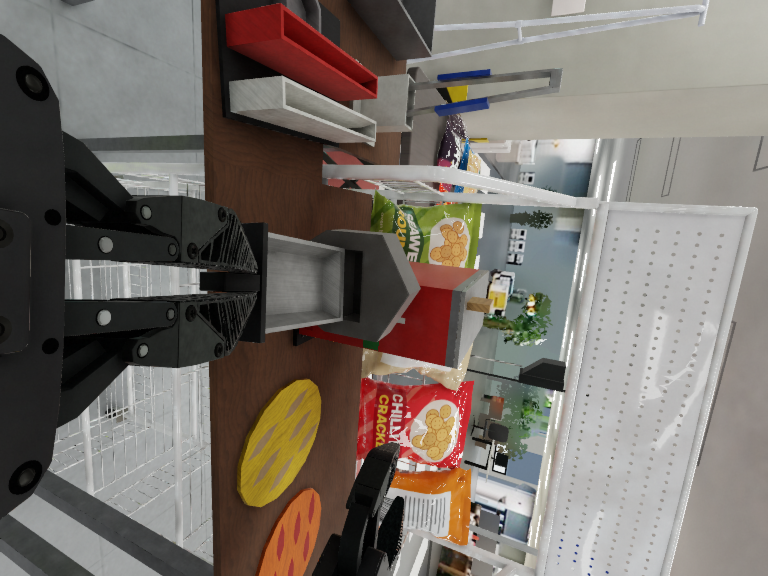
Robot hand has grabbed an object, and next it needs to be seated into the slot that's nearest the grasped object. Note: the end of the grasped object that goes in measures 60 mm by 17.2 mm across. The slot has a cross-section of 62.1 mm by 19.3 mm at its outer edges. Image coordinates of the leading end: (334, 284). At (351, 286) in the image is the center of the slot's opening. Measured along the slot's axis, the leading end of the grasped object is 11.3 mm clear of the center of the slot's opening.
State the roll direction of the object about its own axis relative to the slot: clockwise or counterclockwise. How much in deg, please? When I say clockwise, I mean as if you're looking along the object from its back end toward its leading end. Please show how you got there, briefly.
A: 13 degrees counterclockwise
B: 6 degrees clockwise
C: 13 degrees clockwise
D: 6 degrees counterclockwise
Across its leading end, its midline runs from (333, 320) to (335, 248)
Matched to the slot, that would run from (330, 319) to (339, 248)
So it's rolled about 6° counterclockwise
Final answer: D
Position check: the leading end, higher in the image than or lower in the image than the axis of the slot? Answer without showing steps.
higher
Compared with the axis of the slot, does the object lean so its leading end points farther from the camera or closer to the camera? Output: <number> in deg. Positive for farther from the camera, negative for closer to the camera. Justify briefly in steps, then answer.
Leading end at (334, 284)
50 mm back along its center line: (298, 283)
If it were straight, that would be at (298, 295)
The difference has a component of 3.7 px closer to the camera
At about 1.13 px/mm, that's 3.7 / 1.13 = 3.3 mm
Its back end leans asin(3.3 / 50) = 4° that way, so its leading end points farther from the camera
Final answer: +4
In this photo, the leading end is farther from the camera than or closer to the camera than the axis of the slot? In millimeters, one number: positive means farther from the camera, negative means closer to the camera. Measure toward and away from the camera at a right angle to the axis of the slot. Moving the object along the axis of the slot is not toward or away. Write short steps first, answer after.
Leading end at (334, 284), slot at (351, 286)
Gap along the axis ≈ 11.3 mm
Pushed straight in, it lands at (341, 282)
Its miss has a component of 7.8 px farther from the camera
Scale that way ≈ 1.0 px/mm
Offset = 7.8 / 1.0 = 7.8 mm
Final answer: +7.8
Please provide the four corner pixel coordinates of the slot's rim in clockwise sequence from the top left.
(342, 249), (362, 251), (359, 322), (340, 319)
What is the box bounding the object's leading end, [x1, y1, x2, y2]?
[325, 248, 344, 320]
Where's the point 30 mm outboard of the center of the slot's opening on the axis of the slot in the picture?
(332, 292)
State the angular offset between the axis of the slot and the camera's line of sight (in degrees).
30
